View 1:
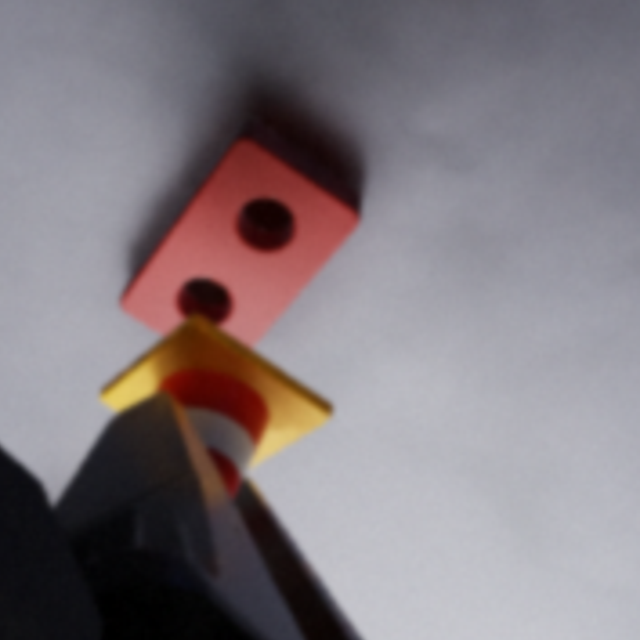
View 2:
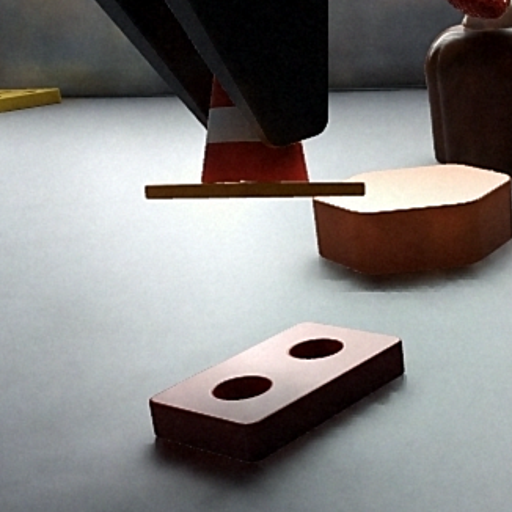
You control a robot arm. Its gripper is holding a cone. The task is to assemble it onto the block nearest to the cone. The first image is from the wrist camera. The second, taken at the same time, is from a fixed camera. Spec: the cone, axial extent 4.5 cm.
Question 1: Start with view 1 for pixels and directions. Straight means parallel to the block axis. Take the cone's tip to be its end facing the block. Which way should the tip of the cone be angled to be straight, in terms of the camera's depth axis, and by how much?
Away from the camera, 14°
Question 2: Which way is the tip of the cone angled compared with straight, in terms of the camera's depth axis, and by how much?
Toward the camera, 14°
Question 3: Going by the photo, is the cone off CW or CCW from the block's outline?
It's off 7° CW.
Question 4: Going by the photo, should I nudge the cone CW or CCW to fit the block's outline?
Nudge it 7° CCW.
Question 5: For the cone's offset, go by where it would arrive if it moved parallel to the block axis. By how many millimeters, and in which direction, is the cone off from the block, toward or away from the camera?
6.4 mm away from the camera
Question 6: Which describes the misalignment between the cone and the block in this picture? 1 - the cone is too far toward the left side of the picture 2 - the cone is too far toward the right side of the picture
2
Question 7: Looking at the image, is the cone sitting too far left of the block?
No
